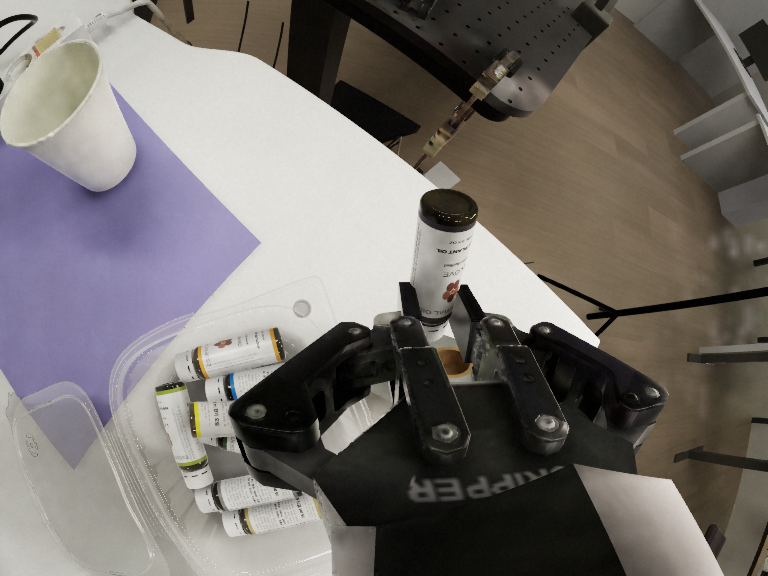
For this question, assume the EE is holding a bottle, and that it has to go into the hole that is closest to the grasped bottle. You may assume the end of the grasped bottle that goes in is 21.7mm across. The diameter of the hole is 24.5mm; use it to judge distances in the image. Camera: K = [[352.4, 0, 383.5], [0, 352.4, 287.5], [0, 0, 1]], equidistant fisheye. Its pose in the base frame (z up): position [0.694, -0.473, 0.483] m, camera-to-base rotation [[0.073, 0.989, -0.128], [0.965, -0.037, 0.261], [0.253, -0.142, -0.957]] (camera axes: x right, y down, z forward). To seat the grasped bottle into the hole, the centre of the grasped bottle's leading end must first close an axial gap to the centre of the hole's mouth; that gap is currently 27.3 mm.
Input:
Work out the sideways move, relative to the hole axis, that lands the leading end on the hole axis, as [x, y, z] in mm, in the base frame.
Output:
[-0.9, 15.6, 1.9]
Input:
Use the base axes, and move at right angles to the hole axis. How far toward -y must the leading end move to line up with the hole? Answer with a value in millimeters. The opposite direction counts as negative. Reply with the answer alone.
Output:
-16
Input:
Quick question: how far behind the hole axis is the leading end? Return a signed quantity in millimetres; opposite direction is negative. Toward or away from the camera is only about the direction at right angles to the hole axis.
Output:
-5
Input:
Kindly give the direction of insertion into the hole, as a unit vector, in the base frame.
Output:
[0.83, 0.12, -0.55]
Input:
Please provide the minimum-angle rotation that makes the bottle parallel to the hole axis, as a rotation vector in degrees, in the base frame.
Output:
[1, -19, -2]
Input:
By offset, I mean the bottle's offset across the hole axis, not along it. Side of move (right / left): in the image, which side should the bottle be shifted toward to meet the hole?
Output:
Right
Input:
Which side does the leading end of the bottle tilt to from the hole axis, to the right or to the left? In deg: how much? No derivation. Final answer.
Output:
6.9° left
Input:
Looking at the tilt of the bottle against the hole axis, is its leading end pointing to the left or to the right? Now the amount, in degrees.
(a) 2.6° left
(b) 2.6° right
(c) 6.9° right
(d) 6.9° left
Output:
d
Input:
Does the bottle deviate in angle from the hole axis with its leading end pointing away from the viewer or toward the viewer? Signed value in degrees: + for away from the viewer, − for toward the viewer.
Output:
18.2
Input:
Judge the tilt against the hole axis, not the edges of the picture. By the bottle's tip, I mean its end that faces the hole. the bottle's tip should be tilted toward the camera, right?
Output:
yes
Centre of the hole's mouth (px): (449, 361)
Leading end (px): (426, 327)
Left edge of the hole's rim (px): (429, 360)
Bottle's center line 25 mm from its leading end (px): (432, 295)
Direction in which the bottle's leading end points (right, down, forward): [-0.04, 0.70, 0.71]
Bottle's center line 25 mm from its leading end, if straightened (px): (427, 285)
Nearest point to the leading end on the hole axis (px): (453, 323)
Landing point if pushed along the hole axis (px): (424, 366)
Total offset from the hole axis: 16 mm
